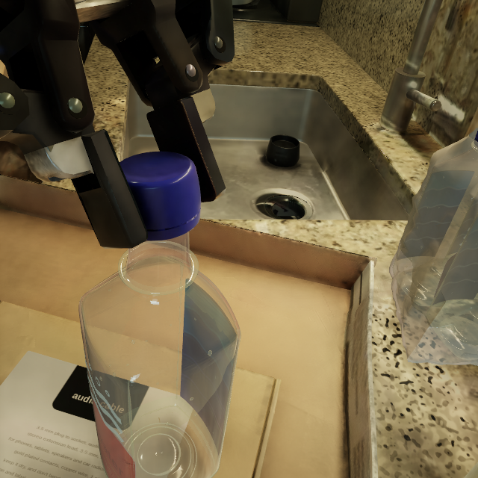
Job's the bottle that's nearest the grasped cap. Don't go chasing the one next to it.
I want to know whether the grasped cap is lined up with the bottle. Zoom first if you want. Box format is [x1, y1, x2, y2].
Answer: [70, 160, 230, 320]
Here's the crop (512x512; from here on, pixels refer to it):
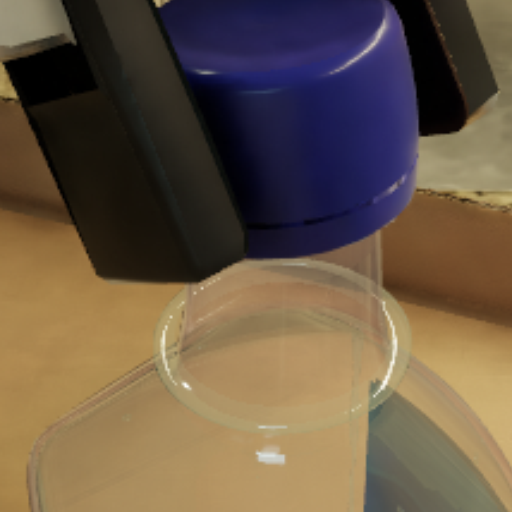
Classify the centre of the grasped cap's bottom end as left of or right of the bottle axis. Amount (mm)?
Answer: 0.5 mm right
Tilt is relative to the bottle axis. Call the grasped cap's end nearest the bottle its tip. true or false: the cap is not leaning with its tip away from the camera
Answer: true
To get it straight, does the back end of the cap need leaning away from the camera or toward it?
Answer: Toward the camera
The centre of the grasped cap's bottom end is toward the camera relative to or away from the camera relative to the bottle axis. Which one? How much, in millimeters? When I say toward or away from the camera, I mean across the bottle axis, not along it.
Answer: 0.5 mm toward
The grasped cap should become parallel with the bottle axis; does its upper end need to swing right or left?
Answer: Right
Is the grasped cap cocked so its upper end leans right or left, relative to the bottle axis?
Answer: Left
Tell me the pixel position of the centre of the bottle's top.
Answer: x=284, y=221
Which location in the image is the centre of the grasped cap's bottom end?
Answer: x=289, y=192
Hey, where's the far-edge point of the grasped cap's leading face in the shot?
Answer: x=290, y=130
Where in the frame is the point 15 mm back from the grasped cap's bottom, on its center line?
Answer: x=273, y=75
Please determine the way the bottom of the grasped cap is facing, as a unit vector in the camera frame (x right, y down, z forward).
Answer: [0.02, 0.84, 0.55]
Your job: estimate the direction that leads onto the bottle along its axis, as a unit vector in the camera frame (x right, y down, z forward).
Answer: [-0.10, 0.78, 0.61]
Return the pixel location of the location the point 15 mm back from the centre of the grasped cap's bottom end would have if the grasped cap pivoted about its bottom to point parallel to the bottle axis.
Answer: x=289, y=81
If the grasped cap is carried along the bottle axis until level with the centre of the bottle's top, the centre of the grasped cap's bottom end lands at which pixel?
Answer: x=289, y=224
